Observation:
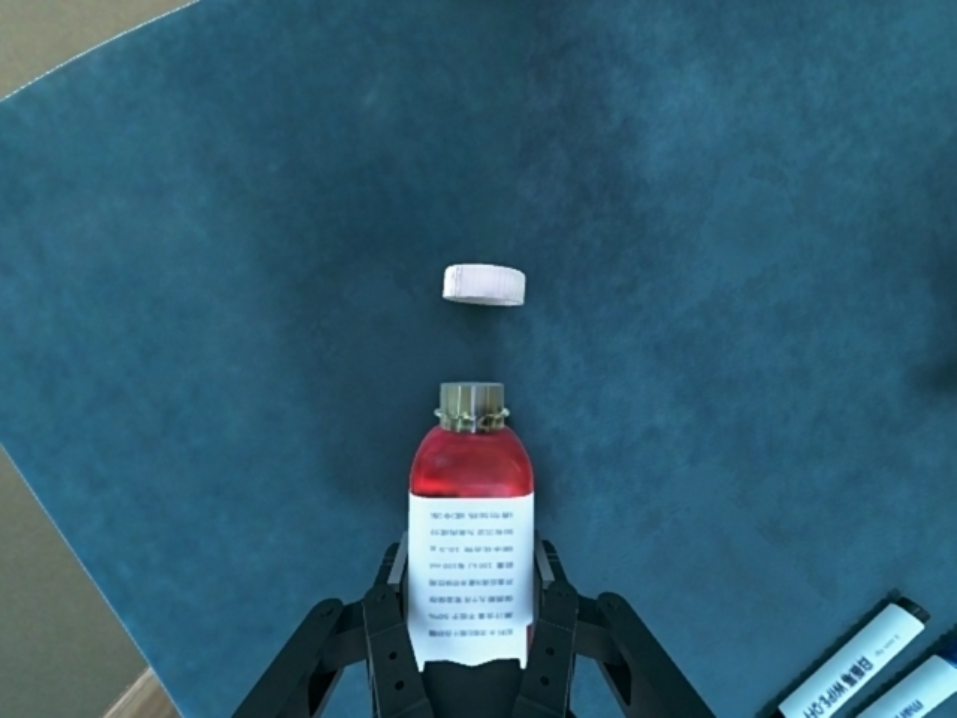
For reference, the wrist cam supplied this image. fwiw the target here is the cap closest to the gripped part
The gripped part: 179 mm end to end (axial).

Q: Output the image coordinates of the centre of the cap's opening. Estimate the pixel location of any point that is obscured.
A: (483, 301)
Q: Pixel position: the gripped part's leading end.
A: (472, 384)
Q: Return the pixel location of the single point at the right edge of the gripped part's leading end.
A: (503, 384)
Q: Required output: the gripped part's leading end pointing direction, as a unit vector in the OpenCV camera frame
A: [0.01, -1.00, 0.02]
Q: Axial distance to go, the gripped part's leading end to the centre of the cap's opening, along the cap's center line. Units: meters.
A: 0.0430 m
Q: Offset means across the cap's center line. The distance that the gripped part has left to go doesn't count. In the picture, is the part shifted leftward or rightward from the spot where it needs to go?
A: It's shifted leftward.
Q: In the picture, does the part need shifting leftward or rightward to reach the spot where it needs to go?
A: It needs shifting rightward.
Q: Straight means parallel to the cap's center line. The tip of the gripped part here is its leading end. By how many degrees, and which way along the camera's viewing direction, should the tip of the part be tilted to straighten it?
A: 7° toward the camera
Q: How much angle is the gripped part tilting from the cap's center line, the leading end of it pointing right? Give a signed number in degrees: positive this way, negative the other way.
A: -4
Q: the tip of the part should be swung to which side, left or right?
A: right
